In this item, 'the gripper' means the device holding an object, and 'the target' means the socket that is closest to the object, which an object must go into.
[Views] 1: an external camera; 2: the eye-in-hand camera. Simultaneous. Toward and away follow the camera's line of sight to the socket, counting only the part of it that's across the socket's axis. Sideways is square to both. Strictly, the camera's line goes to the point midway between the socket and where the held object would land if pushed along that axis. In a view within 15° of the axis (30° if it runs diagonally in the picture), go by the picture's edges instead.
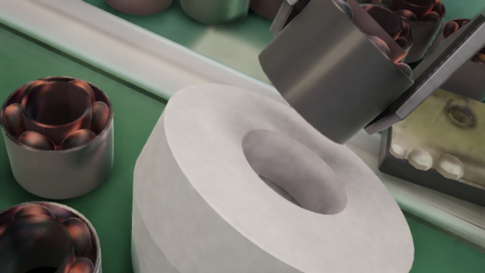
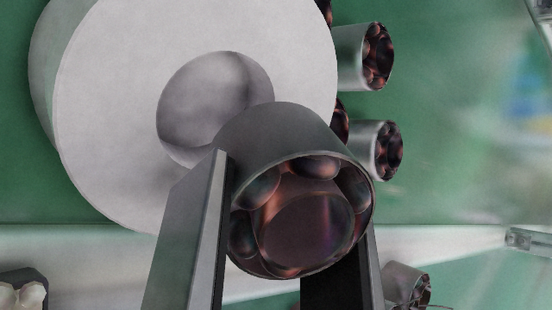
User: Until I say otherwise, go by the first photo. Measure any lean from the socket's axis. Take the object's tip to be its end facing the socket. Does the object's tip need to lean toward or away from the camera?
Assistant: It needs to lean away from the camera.

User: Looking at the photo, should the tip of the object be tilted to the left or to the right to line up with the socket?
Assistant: To the right.

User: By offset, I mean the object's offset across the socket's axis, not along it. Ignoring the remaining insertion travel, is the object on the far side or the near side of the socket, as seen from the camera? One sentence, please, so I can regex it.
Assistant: It is on the far side.

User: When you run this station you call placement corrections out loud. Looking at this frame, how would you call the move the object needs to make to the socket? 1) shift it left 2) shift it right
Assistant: 2

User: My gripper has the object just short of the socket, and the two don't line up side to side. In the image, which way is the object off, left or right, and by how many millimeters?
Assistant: Left, 13 mm

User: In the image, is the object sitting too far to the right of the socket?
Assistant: No
